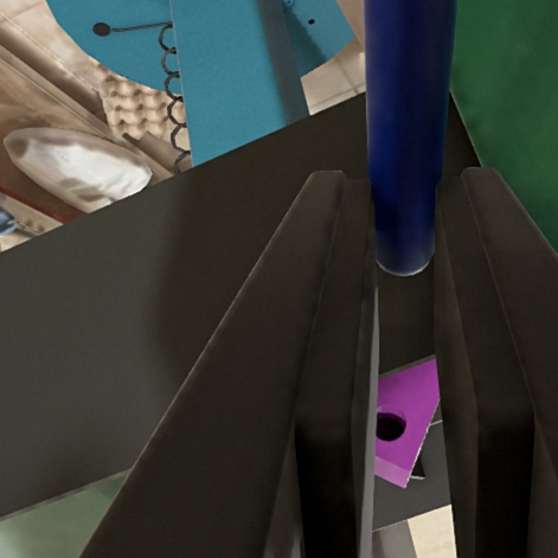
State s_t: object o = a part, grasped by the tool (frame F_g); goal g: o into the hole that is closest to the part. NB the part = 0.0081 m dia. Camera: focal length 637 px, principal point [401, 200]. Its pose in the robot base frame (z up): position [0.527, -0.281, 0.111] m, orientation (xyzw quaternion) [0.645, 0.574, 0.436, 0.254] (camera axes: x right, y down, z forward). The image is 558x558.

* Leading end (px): [402, 257]
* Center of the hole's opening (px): [388, 422]
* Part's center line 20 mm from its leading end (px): [406, 147]
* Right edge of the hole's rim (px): [406, 422]
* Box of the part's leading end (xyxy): [373, 234, 431, 281]
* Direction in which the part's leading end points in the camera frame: [-0.02, 0.66, 0.75]

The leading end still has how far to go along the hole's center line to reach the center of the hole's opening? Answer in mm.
Can't tell exactly from nearly end-on: roughly 107 to 128 mm. A side view would settle it.
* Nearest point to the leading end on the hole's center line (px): [406, 229]
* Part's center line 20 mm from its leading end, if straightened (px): [410, 171]
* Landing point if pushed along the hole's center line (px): [386, 437]

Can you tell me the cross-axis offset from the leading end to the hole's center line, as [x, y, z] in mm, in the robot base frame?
[0.0, 1.6, -3.9]

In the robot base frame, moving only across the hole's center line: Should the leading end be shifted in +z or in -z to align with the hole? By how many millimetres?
3.9 mm -z

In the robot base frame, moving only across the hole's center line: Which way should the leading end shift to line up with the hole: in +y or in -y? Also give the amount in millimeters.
1.6 mm +y

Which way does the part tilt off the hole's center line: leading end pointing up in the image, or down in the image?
Down

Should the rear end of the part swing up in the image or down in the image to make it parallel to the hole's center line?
Down

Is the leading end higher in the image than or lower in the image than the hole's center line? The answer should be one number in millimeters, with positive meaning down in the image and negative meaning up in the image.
4.2

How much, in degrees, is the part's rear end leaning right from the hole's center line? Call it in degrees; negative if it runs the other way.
-1

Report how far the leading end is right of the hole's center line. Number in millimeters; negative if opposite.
-0.5

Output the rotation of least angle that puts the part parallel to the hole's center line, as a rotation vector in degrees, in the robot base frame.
[0, 10, 1]
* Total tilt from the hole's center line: 10°
